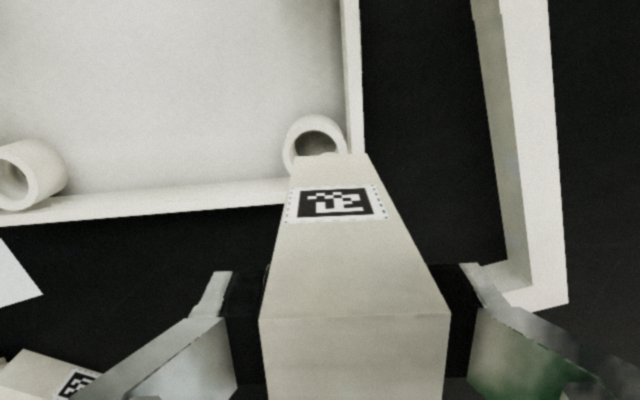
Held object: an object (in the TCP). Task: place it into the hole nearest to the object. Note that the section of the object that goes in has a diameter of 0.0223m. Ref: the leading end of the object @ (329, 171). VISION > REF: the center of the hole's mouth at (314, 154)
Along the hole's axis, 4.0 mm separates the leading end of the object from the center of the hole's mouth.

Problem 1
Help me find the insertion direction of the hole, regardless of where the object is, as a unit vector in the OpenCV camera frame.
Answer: [-0.01, -0.37, 0.93]

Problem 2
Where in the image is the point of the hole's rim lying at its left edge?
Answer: (289, 155)

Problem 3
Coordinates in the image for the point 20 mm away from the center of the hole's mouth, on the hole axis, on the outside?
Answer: (313, 165)

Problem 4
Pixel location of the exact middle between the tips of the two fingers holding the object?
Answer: (344, 290)

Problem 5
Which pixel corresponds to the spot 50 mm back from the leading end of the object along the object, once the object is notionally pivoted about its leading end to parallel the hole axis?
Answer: (334, 211)

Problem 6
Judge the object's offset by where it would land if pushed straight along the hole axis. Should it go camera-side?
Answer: Yes.

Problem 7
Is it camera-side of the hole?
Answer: No.

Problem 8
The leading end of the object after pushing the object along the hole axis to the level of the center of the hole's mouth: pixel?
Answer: (329, 168)
